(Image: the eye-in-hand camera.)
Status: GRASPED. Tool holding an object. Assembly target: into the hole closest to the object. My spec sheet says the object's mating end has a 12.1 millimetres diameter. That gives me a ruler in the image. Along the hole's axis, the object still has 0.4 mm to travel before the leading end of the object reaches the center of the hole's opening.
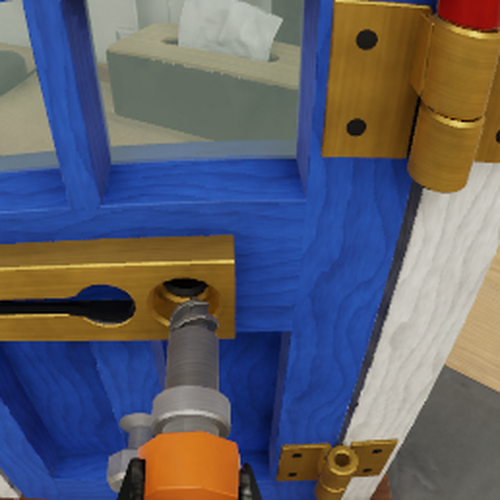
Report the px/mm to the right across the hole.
3.9
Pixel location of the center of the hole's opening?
(184, 303)
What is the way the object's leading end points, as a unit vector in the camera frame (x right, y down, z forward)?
[0.01, -0.74, 0.68]
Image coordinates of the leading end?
(194, 298)
